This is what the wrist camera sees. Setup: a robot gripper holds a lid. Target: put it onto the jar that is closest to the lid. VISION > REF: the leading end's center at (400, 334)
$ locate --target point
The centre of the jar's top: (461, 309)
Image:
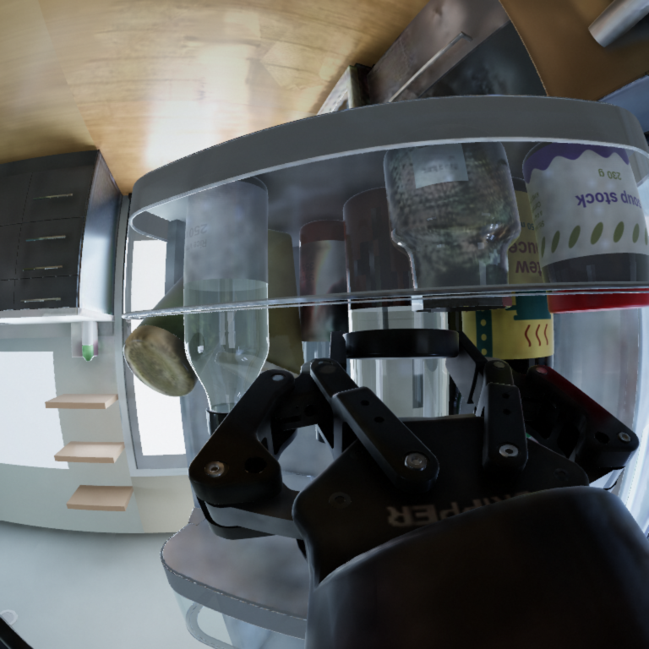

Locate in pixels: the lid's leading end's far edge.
(405, 339)
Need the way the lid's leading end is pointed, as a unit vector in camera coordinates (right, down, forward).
[0.01, -0.99, 0.12]
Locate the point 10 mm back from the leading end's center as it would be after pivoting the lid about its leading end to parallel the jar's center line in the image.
(400, 354)
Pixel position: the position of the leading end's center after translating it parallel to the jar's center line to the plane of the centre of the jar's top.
(399, 311)
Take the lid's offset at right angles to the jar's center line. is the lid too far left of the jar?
yes
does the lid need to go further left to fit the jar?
no
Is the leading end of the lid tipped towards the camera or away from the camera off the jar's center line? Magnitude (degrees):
6° away
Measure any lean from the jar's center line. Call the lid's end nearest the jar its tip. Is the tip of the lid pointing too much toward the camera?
No
